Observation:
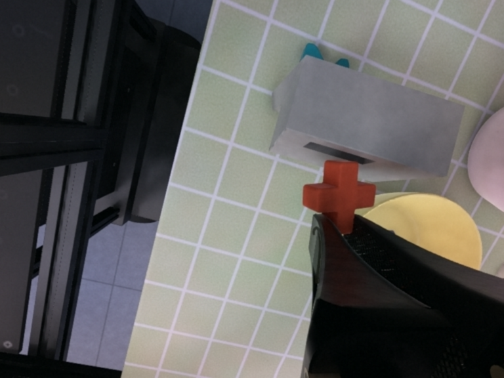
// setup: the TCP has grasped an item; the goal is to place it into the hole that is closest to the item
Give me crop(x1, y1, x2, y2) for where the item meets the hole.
crop(240, 90, 420, 270)
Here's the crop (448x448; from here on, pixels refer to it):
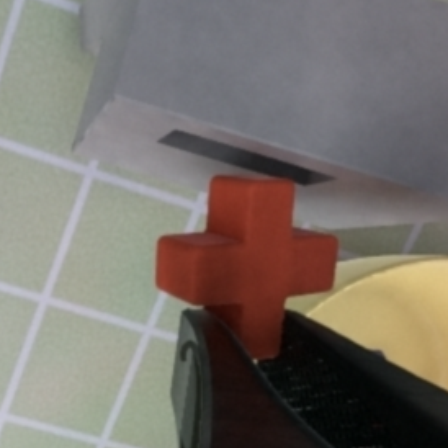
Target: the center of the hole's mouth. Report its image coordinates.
(243, 159)
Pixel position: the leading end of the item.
(251, 176)
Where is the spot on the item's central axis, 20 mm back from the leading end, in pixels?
(243, 283)
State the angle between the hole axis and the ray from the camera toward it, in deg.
75
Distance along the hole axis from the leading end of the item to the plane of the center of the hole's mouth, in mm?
3.9 mm
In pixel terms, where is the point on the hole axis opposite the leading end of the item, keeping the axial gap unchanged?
(238, 179)
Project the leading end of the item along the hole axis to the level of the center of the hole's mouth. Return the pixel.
(257, 155)
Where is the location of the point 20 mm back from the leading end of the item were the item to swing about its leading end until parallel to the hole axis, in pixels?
(222, 282)
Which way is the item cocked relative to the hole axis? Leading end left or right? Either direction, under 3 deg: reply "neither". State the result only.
left
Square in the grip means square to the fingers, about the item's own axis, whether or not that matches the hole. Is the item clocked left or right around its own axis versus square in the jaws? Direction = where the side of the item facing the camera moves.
right
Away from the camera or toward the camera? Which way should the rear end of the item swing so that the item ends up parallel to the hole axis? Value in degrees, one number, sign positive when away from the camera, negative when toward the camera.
-18
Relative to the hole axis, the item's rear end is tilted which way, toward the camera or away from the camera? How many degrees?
18 deg away
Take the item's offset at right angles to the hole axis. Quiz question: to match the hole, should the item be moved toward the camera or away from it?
Away from it
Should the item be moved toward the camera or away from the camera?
away from the camera
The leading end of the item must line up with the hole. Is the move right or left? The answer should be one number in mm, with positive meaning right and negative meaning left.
-2.1
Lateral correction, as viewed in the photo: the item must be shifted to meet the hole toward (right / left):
Left
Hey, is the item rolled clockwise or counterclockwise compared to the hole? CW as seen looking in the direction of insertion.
clockwise
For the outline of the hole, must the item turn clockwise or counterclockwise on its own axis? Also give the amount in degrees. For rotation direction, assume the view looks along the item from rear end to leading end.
18 deg counterclockwise
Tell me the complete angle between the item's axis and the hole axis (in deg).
21
